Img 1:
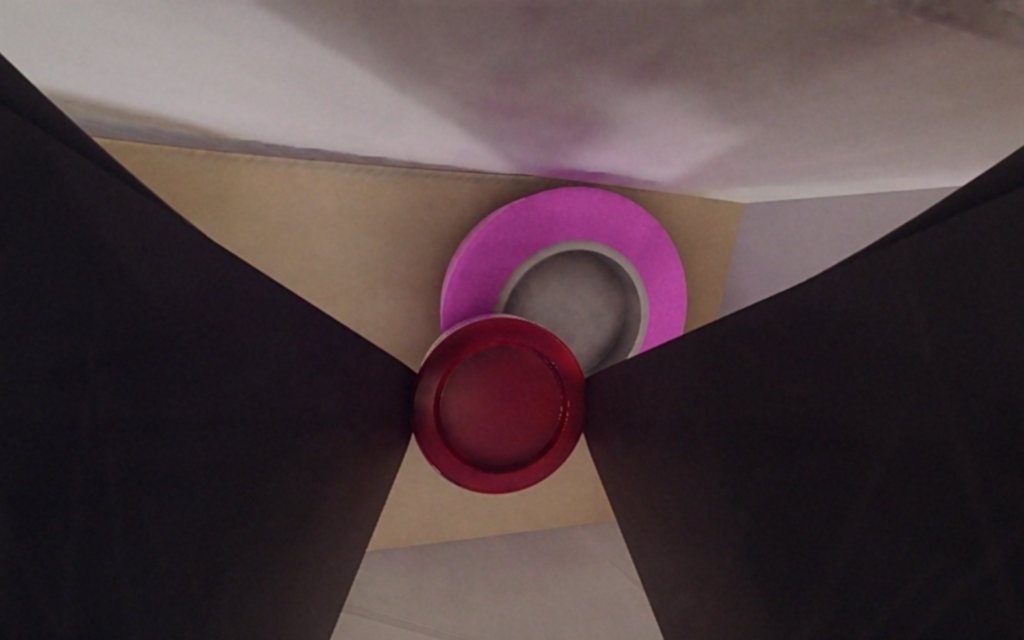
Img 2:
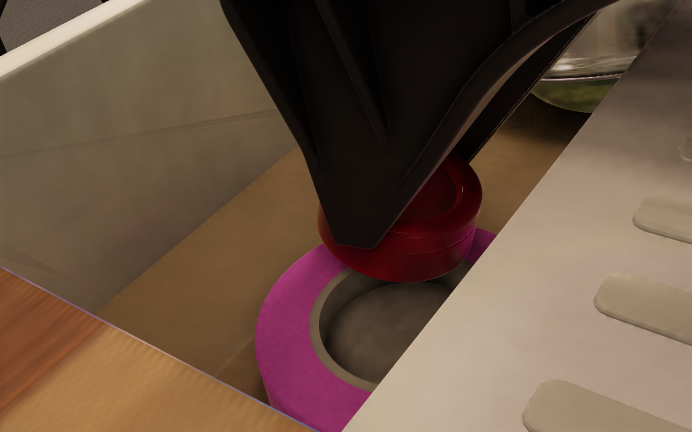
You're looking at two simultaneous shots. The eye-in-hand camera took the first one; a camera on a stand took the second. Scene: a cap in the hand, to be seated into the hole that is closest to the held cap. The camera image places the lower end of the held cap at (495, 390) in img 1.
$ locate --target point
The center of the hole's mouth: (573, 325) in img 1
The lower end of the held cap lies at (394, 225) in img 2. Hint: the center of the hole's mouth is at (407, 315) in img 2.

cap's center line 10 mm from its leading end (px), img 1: (499, 399)
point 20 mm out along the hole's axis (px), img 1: (604, 347)
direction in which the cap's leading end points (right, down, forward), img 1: [-0.16, -0.04, 0.99]
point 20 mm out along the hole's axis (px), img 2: (400, 257)
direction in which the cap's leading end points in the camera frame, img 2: [-0.09, 0.73, 0.67]
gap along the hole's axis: 5.4 mm
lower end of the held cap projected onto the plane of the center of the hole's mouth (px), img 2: (396, 239)
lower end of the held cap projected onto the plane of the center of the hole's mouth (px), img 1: (492, 382)
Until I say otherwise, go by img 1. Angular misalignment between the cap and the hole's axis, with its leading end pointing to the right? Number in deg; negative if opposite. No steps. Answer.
+3
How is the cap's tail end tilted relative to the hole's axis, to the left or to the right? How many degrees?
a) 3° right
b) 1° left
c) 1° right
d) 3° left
d
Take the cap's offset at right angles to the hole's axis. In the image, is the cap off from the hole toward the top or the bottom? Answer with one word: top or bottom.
bottom
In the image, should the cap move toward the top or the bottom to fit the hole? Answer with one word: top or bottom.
top
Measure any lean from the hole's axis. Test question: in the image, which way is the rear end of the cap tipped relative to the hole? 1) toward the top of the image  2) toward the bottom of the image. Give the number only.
1
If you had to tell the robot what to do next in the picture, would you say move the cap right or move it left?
I'd say move it right.
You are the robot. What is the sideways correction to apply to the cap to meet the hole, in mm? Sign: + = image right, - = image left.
+25.7 mm
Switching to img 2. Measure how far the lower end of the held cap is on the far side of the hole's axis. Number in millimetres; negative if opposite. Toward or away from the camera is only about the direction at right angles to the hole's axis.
+30.6
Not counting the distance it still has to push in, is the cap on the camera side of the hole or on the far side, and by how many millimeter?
On the far side, 30.6 mm.
